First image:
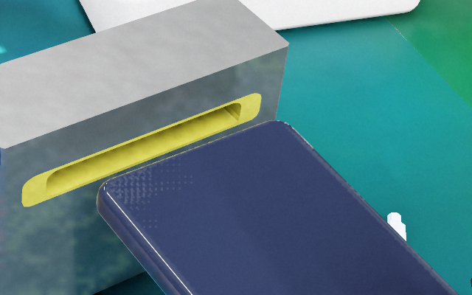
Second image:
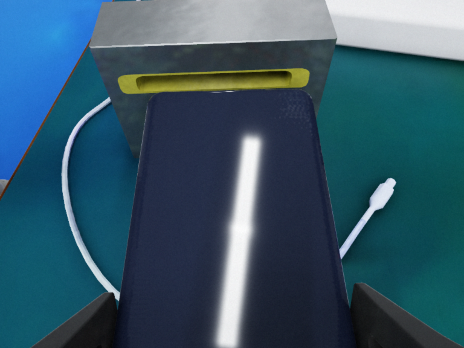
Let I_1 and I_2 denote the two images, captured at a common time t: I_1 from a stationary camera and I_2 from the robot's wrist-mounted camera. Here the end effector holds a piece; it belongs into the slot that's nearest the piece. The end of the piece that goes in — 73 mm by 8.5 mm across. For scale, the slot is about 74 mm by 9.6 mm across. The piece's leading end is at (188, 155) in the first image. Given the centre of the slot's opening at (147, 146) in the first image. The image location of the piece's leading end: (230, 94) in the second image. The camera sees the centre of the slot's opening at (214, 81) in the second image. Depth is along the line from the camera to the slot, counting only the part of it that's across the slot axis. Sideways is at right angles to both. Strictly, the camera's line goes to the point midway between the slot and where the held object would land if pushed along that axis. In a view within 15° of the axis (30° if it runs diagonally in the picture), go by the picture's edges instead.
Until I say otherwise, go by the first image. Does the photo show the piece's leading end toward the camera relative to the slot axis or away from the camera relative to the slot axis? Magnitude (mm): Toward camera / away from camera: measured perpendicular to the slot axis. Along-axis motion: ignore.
Away, 2.7 mm

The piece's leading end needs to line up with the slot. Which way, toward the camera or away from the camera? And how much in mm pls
Toward, 2.7 mm

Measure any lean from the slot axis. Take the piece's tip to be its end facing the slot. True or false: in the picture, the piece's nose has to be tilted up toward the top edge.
False

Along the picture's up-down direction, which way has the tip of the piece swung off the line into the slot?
Upward

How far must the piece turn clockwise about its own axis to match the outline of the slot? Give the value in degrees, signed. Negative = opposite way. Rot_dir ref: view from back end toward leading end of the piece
0
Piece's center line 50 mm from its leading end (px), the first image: (283, 261)
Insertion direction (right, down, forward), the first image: [-0.60, -0.57, 0.56]
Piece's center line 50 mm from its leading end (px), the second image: (231, 191)
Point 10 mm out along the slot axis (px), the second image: (214, 96)
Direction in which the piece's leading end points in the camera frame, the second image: [-0.01, -0.85, 0.52]
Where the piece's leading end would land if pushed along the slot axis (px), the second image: (229, 77)
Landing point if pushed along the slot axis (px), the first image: (167, 134)

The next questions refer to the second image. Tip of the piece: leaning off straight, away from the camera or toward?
Toward
